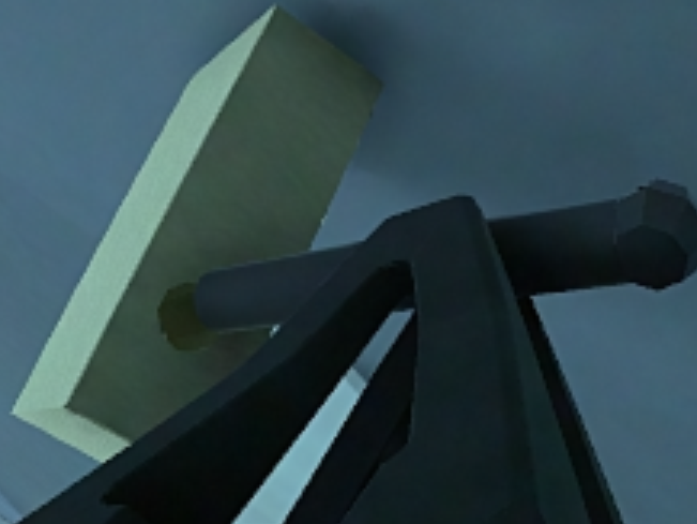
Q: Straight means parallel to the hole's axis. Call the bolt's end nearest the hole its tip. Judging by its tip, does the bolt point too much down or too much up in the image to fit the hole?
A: up
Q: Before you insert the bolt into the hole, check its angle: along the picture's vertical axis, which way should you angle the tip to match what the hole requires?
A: Down
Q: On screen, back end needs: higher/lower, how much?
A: Higher, 6°
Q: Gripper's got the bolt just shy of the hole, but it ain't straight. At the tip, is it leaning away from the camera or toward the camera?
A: Toward
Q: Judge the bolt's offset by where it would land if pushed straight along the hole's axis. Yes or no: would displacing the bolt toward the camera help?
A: Yes
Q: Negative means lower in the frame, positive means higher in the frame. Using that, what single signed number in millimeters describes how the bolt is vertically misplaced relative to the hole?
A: +1.4 mm
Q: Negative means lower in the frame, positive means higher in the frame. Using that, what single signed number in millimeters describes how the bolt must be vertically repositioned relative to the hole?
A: -1.4 mm
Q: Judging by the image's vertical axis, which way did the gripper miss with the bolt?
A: Up
